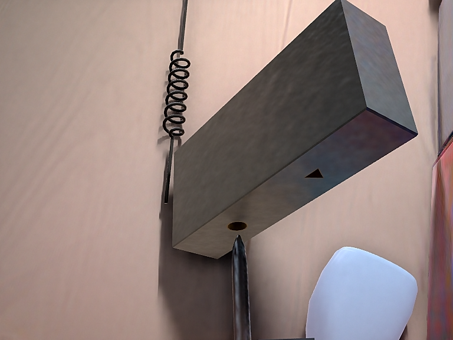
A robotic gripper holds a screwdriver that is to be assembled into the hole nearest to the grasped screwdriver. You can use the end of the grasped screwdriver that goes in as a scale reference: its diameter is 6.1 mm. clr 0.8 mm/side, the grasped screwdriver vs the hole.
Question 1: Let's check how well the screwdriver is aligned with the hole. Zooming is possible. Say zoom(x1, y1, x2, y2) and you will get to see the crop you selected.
zoom(190, 200, 300, 310)
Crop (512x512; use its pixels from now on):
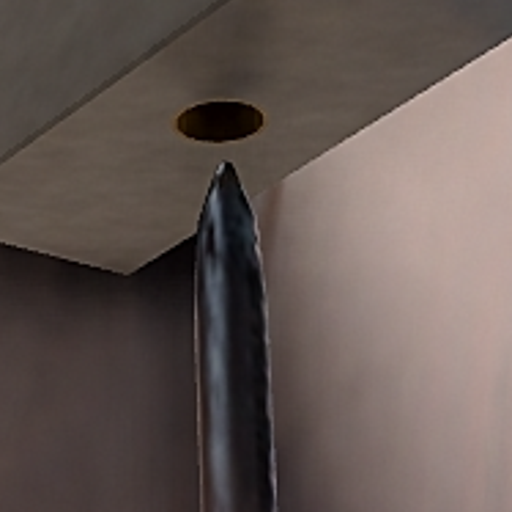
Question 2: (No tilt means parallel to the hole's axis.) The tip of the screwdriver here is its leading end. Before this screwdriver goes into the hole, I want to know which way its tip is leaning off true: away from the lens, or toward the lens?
Away from the lens
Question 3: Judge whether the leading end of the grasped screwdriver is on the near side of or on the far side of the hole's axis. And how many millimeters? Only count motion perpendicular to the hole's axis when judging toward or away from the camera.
Far side, 3.3 mm
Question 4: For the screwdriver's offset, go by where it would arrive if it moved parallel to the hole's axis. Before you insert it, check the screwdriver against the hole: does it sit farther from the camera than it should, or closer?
Farther
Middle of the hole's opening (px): [220, 122]
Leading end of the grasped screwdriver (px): [224, 163]
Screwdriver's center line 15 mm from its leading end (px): [231, 317]
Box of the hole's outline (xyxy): [176, 101, 263, 142]
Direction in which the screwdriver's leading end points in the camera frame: [-0.02, -0.75, 0.66]
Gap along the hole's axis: 2.3 mm
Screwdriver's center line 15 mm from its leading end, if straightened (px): [234, 329]
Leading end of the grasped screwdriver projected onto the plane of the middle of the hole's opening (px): [223, 139]
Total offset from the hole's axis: 3.3 mm
